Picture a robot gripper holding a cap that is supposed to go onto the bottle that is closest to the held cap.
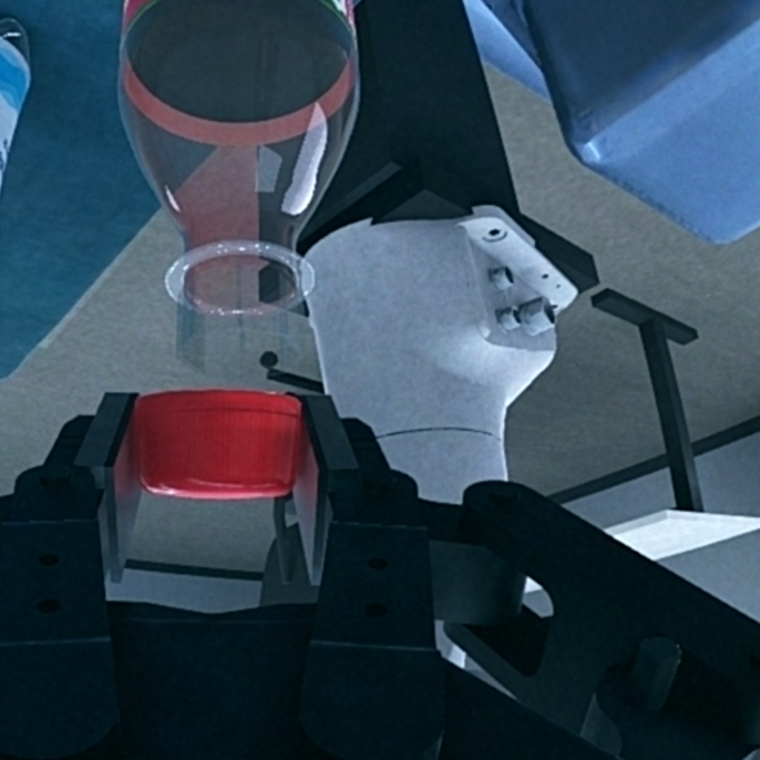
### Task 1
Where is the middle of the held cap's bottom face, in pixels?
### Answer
(218, 401)
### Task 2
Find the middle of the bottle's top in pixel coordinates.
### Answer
(241, 356)
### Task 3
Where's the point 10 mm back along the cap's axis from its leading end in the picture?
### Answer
(217, 453)
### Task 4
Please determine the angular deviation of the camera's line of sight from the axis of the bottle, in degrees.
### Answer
65
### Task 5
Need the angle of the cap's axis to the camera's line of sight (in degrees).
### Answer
82
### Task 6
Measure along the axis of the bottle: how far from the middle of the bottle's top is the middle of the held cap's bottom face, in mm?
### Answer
11.6 mm
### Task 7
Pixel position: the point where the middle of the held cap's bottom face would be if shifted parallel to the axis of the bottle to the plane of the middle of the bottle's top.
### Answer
(218, 347)
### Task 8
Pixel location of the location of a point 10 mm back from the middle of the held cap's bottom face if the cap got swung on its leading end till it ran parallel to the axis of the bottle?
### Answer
(217, 451)
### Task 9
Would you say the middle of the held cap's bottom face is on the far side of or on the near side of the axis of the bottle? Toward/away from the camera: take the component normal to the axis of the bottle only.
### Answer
Near side
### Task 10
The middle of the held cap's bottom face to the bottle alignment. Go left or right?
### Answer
Right
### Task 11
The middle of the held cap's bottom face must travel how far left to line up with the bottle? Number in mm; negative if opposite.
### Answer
-4.6
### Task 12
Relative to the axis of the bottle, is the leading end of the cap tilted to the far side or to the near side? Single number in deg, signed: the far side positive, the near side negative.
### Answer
-13
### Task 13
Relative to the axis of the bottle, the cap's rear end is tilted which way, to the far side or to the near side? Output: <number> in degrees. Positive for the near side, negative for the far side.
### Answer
-13
